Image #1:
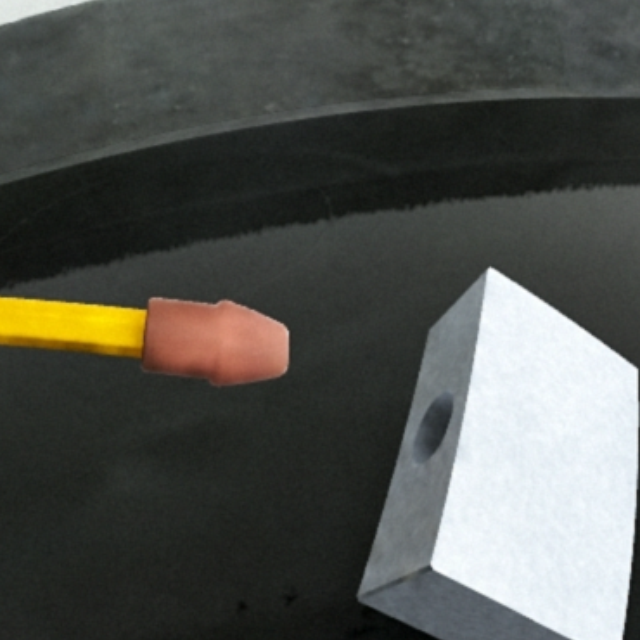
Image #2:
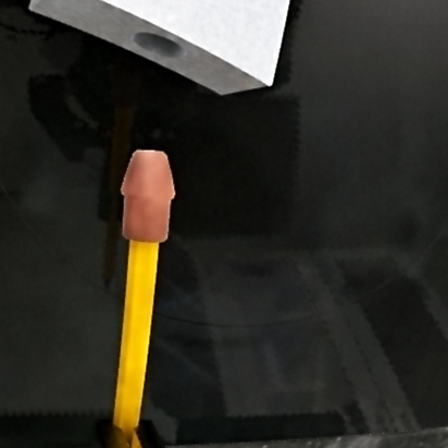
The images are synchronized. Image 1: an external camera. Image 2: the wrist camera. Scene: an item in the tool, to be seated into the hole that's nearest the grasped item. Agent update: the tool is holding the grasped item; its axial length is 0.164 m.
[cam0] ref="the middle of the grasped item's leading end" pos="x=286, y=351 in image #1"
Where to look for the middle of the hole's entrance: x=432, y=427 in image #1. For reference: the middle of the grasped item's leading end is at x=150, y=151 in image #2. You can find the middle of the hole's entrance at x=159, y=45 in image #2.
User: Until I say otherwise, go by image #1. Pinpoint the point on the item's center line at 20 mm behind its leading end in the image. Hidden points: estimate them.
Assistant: x=160, y=335

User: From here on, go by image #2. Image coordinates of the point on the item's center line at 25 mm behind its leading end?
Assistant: x=143, y=247

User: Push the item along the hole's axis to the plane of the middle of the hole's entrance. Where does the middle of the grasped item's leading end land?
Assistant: x=178, y=47

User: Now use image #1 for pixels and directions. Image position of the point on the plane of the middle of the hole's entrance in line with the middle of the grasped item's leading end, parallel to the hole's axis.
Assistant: x=441, y=434

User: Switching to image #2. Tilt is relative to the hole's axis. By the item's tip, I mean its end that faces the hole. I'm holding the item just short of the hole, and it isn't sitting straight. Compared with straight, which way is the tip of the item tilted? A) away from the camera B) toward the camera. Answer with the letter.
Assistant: B

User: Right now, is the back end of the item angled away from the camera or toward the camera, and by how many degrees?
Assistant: Away from the camera, 15 degrees

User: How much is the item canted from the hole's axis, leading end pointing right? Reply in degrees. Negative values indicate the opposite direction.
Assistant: -13

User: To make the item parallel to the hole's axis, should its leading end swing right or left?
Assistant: Right

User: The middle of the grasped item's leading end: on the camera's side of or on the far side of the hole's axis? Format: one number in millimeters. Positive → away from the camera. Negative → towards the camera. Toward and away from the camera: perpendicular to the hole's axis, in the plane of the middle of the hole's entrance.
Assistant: -2.3

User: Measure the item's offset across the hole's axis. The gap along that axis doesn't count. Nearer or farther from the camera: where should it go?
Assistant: farther
